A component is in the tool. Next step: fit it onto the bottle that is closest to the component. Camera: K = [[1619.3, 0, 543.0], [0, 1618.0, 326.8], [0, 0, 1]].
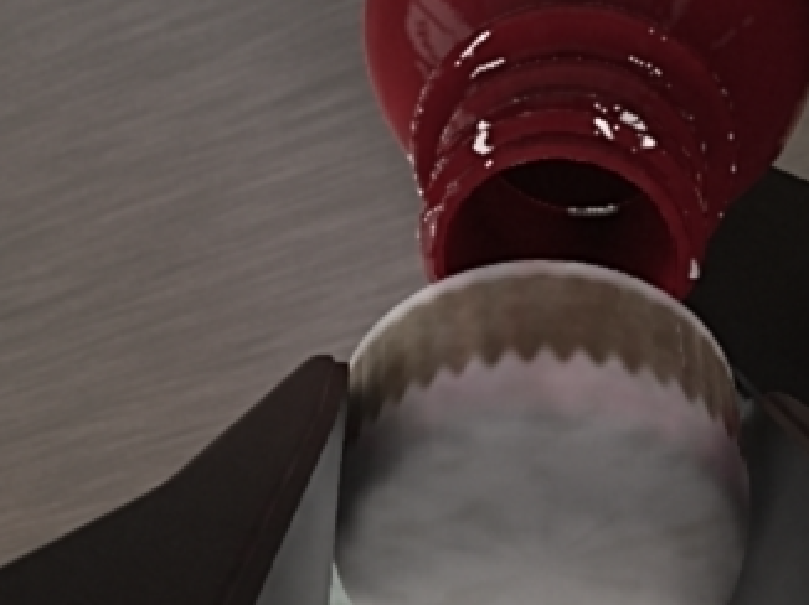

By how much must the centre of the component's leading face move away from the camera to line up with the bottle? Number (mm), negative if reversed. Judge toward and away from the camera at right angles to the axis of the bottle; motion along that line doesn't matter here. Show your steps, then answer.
Leading end at x=537, y=416, bottle at x=560, y=261
Gap along the axis ≈ 29.0 mm
Pushed straight on, it lands at x=564, y=223
Its miss has a component of 38.4 px towards the camera
Scale that way ≈ 9.3 px/mm
Offset = 38.4 / 9.3 = 4.1 mm
=> 4.1
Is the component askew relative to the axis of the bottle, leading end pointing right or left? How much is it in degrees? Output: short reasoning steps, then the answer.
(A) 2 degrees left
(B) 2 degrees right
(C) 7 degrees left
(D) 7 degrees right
Leading end at x=537, y=416
10 mm back along its center line: x=541, y=511
If it were straight, that would be at x=525, y=502
The difference has a component of 17.3 px right
At about 14.03 px/mm, that's 17.3 / 14.03 = 1.2 mm
Its back end leans asin(1.2 / 10) = 7° that way, so its leading end points left
=> C
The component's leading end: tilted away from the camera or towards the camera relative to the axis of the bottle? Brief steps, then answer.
If it were straight, the component would be seen about 38° from end-on
It's seen about 42° from end-on
Its back end leans 42 - 38 = 4° away from the camera, so its leading end points towards the camera
=> Towards
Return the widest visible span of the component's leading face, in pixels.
397 px
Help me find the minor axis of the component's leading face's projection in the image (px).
294 px
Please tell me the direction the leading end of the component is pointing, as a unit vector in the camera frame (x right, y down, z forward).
[-0.03, -0.63, 0.78]
